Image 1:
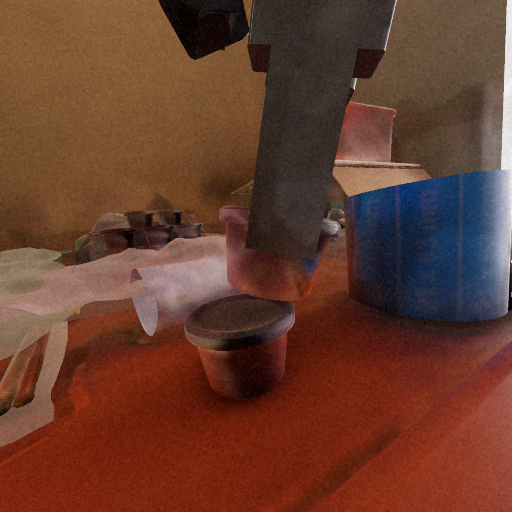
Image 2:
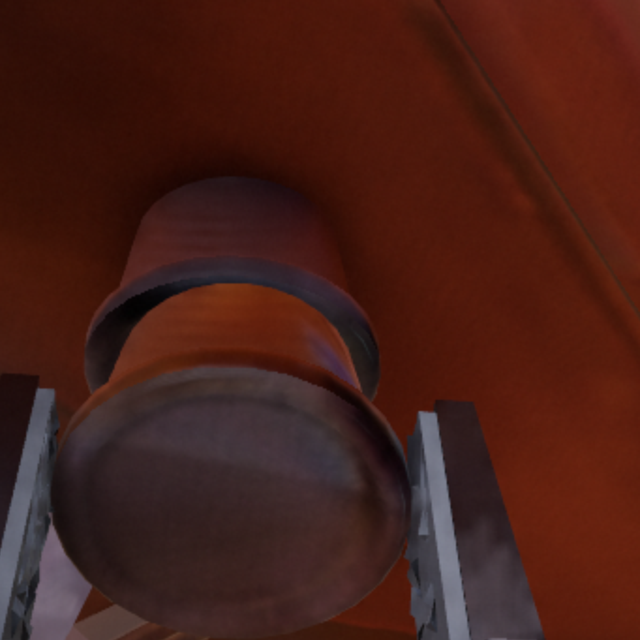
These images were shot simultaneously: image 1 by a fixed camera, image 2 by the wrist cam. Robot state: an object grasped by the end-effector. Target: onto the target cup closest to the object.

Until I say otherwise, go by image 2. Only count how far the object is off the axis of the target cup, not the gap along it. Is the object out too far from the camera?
No

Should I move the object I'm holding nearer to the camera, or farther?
I should move it farther.

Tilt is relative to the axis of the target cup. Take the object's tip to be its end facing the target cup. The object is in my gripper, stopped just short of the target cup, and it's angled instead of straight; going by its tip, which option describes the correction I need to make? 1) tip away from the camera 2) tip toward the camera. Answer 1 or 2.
2
